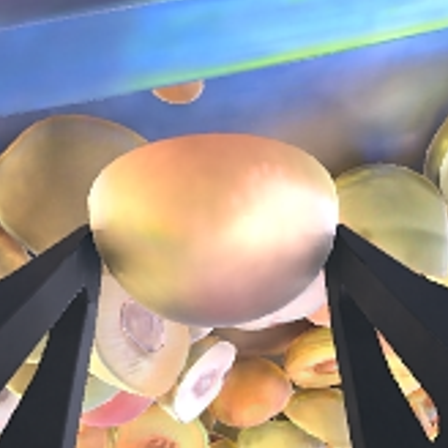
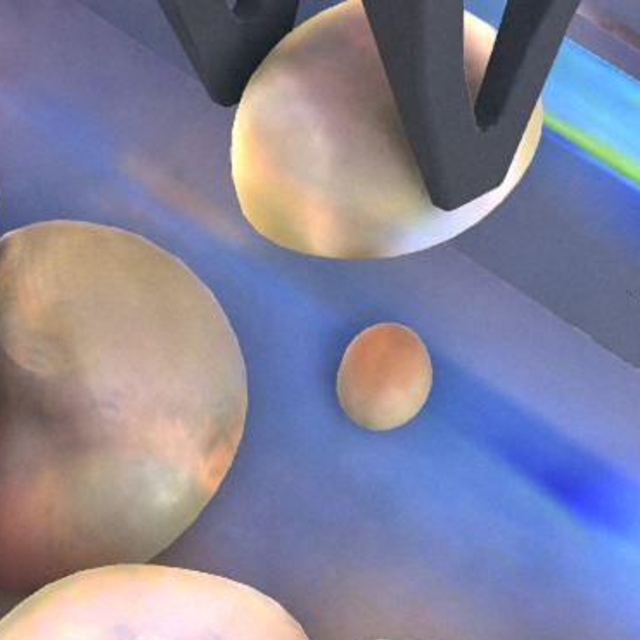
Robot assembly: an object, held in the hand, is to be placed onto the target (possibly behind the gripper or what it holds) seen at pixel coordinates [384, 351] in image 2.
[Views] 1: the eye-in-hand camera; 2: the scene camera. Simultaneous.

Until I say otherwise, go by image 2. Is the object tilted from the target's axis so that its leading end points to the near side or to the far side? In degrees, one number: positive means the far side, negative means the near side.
-6
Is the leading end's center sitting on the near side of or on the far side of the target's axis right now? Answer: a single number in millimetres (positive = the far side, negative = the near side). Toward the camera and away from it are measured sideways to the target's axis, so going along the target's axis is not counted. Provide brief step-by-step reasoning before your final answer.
Image 2: leading end at (389, 147), target at (384, 351)
Image 1: leading end at (214, 212), target at (178, 89)
Let g be the gap along the axis, d the offset away from image 2's camera, and s the offset to the right in image 2
s ≈ 1.4 mm
In image 2 it looks 35.8 mm out along the axis: 0.61 g + 0.79 d = 35.8
In image 1 it looks 29.2 mm out along the axis: 0.63 g - 0.66 d - 0.41 s = 29.2
Solving: g = 52.4 mm, d = 4.9 mm
Answer: 4.9
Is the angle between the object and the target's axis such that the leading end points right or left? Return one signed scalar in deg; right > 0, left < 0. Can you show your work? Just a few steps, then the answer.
Leading end at (389, 147)
20 mm back along its center line: (360, 64)
If it were straight, that would be at (387, 70)
The difference has a component of 27.8 px left
At about 5.85 px/mm, that's 27.8 / 5.85 = 4.8 mm
Its rear end leans asin(4.8 / 20) = 14° that way, so its leading end points right
Answer: 14
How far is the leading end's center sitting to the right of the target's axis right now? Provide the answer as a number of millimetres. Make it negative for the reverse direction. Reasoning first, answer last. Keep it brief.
Leading end at (389, 147), target at (384, 351)
Gap along the axis ≈ 52.3 mm
Pushed straight on, it lands at (391, 330)
Its miss has a component of 7.7 px right
Scale that way ≈ 5.34 px/mm
Offset = 7.7 / 5.34 = 1.4 mm
Answer: 1.4
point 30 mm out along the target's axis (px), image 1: (201, 157)
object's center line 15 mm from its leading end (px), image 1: (215, 271)
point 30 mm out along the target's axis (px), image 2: (382, 249)
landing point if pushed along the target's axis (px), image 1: (170, 78)
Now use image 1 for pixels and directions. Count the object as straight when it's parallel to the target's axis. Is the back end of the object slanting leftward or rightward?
It slants leftward.
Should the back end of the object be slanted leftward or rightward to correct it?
It should be slanted rightward.
